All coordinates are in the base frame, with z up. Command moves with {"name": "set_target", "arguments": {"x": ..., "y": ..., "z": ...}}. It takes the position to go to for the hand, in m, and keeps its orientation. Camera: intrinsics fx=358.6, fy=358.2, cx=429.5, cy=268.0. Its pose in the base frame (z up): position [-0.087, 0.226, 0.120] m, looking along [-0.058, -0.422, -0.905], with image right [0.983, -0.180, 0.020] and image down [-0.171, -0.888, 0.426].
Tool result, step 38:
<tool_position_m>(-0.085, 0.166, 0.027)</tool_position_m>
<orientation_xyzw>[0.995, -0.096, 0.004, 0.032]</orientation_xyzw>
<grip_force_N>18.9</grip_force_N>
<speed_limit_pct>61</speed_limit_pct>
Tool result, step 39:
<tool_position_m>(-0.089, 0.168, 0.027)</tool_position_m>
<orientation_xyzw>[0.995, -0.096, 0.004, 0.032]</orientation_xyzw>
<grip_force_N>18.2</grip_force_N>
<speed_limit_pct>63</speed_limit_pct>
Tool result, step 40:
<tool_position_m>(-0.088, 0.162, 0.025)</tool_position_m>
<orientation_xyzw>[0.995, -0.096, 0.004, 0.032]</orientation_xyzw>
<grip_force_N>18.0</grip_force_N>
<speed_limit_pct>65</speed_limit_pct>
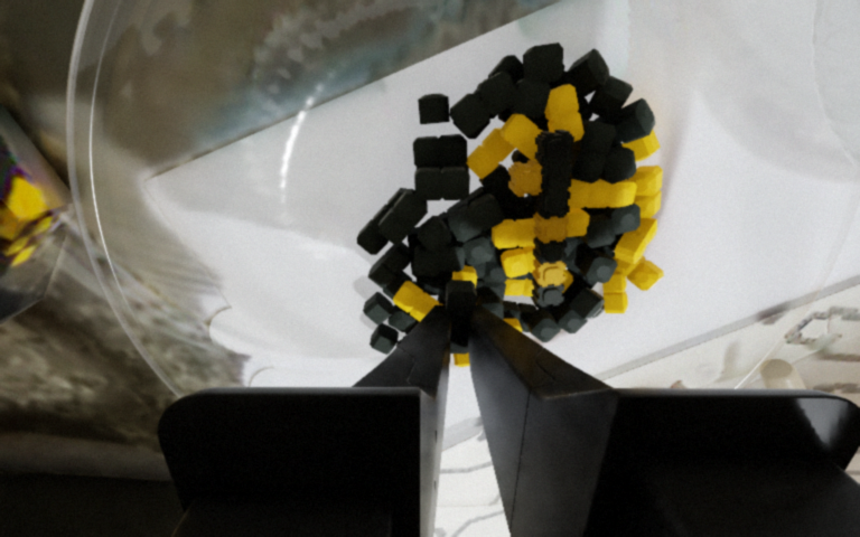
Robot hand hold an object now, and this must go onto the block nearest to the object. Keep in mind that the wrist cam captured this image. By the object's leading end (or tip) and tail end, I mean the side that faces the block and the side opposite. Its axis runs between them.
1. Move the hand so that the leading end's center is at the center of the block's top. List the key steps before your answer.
Now at (-0.088, 0.162, 0.025)
Move by (0.003, 0.002, -0.007)
x: -0.088 + 0.003 = -0.085
y: 0.162 + 0.002 = 0.164
z: 0.025 - 0.007 = 0.018
Answer: {"name": "set_target", "arguments": {"x": -0.085, "y": 0.164, "z": 0.018}}
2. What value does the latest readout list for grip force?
18.0 N
